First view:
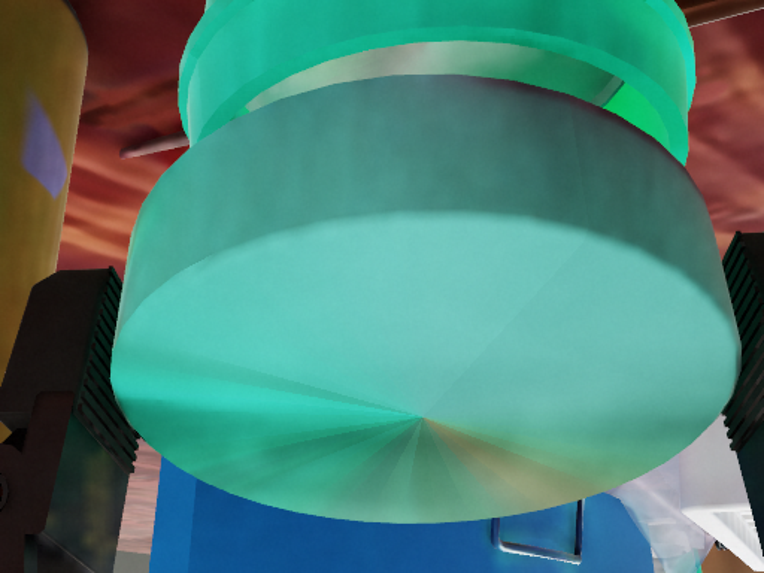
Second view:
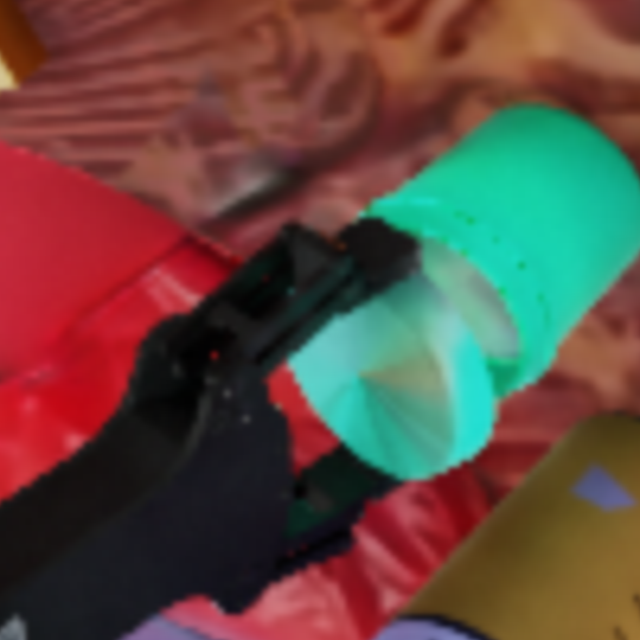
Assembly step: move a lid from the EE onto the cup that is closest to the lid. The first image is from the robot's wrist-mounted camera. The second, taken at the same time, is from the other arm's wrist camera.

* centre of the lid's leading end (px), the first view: (418, 298)
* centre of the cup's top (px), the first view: (436, 190)
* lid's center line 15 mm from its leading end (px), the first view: (422, 413)
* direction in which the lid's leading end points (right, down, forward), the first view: [0.00, -0.80, 0.59]
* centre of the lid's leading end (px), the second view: (402, 349)
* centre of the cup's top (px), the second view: (430, 313)
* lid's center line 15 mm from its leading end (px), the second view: (360, 374)
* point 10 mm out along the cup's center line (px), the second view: (409, 333)
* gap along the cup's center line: 14.2 mm
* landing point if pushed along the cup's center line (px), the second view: (431, 321)
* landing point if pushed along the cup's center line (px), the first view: (414, 193)
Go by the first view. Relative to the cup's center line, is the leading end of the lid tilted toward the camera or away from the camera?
away
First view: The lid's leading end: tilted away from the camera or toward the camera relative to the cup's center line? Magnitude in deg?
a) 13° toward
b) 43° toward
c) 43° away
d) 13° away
d
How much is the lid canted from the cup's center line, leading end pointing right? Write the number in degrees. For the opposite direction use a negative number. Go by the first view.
0
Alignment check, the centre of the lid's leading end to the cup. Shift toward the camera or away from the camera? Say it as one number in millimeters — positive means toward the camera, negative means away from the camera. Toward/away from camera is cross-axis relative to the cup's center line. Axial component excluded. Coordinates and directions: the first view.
0.4
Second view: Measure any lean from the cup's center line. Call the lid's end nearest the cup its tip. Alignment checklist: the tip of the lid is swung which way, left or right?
right
